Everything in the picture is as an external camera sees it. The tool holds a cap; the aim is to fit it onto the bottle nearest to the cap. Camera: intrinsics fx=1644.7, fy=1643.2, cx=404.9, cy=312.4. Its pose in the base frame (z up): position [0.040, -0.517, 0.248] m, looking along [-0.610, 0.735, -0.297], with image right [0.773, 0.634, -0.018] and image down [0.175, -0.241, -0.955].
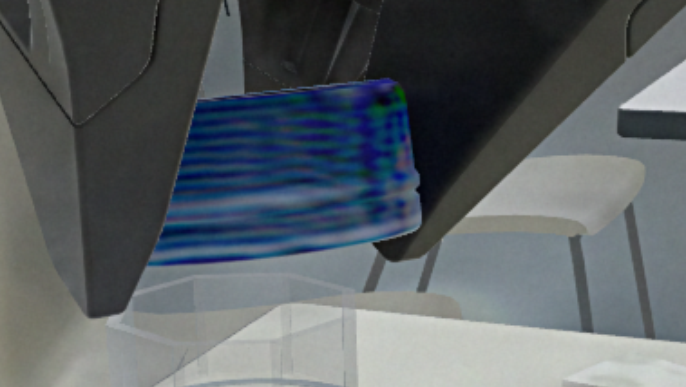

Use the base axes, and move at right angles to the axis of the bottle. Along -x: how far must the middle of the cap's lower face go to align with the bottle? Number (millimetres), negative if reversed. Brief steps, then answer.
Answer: Move right ≈ -4.0 mm, along [0.70, 0.71, 0.00]
Move farther from the camera ≈ 0.2 mm, along [-0.71, 0.70, 0.00]
x: -4.0 × 0.7 + 0.2 × -0.71 = -2.9 mm
Answer: +2.9
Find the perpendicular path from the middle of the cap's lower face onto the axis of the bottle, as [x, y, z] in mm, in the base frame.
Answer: [-3.0, -2.7, 0.0]
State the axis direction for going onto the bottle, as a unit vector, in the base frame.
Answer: [0.00, 0.00, -1.00]
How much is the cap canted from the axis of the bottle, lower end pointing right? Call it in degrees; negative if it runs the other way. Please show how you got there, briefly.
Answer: Lower end at [269, 243]
10 mm back along its center line: [257, 147]
If it were straight, that would be at [265, 149]
The difference has a component of 7.1 px left
At about 9.71 px/mm, that's 7.1 / 9.71 = 0.7 mm
Its tail end leans asin(0.7 / 10) = 4° that way, so its lower end points right
Answer: +4
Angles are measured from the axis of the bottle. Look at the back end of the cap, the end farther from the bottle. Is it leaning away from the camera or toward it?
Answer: Away
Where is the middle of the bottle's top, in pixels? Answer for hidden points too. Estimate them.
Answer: [233, 306]
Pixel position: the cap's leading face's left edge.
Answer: [114, 261]
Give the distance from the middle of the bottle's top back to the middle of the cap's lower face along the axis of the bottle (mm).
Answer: 6.8 mm
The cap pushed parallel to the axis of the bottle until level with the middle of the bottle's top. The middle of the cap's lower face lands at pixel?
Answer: [271, 305]
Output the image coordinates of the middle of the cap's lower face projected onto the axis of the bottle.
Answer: [230, 244]
